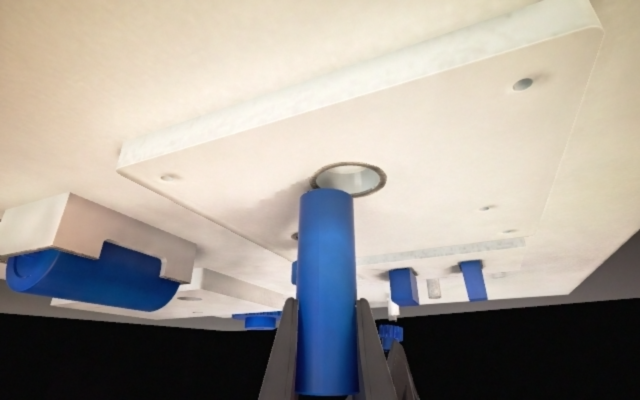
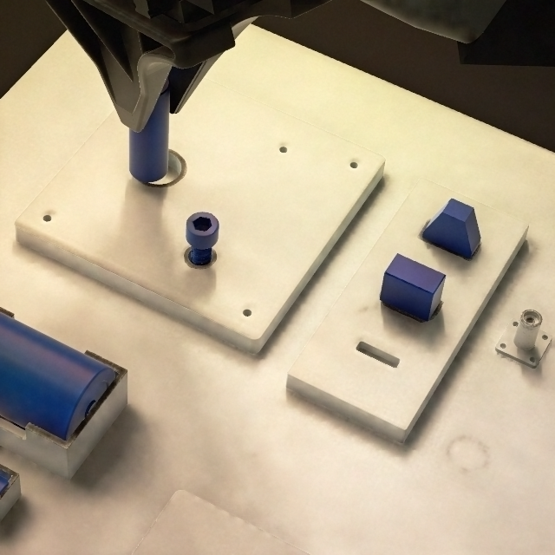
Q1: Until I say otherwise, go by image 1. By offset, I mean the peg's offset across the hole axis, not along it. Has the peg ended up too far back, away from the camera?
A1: Yes
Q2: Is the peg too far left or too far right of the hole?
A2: left
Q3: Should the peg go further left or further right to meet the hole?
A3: right
